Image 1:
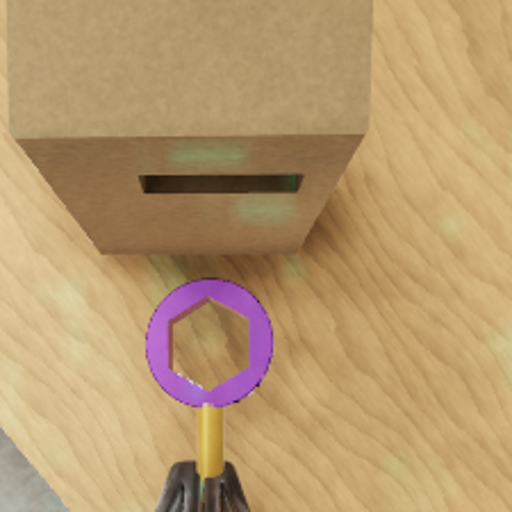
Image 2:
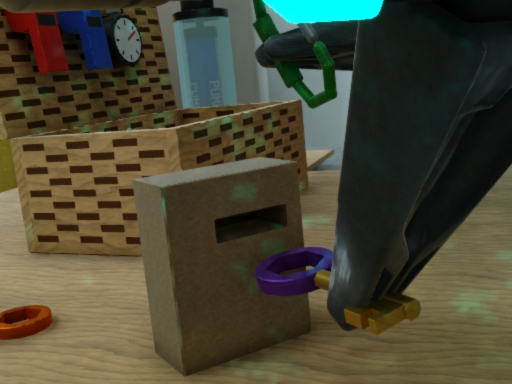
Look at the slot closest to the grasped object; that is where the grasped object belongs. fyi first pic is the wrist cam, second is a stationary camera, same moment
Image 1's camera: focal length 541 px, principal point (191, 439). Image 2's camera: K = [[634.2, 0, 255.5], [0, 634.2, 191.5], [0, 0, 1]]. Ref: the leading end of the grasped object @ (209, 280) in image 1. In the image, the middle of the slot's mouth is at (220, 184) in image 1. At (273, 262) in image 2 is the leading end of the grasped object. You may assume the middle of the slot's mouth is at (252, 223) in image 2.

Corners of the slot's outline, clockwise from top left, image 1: (137, 175), (305, 173), (297, 192), (143, 193)
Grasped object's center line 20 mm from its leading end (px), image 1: (209, 397)
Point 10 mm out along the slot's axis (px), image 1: (219, 251)
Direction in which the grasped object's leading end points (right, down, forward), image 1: [0.00, -1.00, -0.06]
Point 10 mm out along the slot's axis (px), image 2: (270, 228)
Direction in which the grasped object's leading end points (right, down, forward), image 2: [-0.53, -0.09, 0.85]
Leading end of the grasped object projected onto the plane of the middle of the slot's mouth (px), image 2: (250, 254)
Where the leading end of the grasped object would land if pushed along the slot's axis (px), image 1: (210, 205)

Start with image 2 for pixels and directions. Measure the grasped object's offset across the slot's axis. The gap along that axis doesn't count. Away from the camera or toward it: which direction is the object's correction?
Toward the camera.

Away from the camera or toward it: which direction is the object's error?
Away from the camera.

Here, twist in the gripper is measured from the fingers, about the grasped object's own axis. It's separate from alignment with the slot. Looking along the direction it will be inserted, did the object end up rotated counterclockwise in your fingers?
Yes

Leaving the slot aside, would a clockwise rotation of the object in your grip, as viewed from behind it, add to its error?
No

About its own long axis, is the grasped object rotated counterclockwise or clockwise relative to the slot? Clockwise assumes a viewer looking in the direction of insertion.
Counterclockwise

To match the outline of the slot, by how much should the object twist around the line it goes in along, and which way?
Clockwise, 8°.

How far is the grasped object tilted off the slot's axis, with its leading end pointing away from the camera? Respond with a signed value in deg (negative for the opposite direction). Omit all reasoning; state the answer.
0

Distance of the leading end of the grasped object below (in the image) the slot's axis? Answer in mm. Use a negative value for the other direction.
+8.8

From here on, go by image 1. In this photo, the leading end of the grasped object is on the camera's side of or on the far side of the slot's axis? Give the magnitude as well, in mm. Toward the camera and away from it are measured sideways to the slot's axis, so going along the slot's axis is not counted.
9.2 mm to the far side

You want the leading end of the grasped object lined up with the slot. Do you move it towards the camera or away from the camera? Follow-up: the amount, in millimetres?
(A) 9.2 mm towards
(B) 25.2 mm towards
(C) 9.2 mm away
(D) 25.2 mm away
A

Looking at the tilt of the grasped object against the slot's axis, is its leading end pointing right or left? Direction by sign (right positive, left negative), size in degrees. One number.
0

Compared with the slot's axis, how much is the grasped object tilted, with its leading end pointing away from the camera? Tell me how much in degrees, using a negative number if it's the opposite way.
+1
